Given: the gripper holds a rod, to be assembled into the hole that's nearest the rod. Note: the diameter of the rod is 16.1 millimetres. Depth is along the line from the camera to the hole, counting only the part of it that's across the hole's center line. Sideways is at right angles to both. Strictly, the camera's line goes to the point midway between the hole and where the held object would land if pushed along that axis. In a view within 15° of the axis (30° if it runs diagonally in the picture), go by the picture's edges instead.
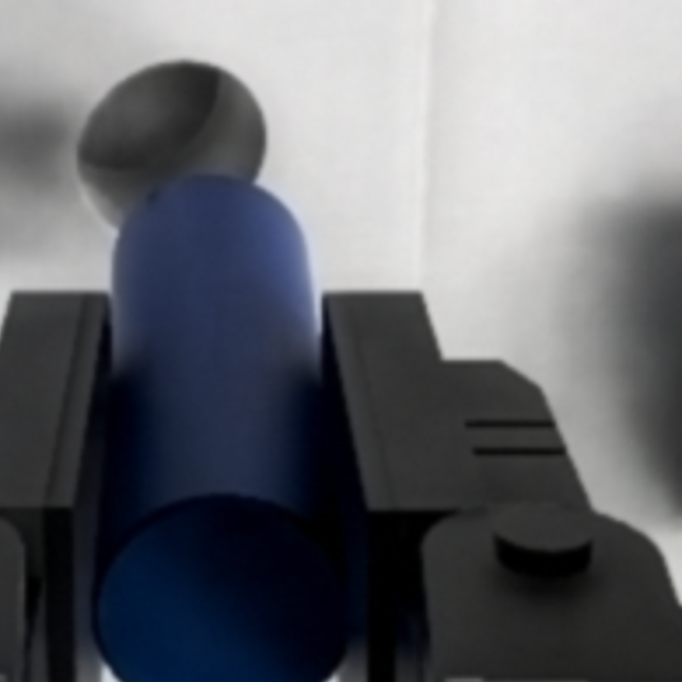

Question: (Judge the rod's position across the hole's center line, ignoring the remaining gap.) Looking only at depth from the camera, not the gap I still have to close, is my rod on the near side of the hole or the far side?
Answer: It's on the far side.
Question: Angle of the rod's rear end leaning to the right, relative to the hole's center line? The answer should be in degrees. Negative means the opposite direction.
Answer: -12
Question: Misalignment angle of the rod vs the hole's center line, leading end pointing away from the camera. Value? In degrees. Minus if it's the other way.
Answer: 11
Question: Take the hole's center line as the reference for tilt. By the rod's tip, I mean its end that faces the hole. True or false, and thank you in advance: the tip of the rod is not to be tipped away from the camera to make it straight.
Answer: True
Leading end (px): [210, 263]
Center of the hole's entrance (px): [172, 151]
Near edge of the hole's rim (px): [127, 78]
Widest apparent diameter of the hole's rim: 196 px
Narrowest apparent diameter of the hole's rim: 168 px
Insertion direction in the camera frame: [-0.25, -0.33, 0.91]
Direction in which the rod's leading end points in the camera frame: [0.03, -0.28, 0.96]
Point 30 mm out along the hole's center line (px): [282, 328]
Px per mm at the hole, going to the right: 11.6
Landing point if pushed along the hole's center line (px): [170, 196]
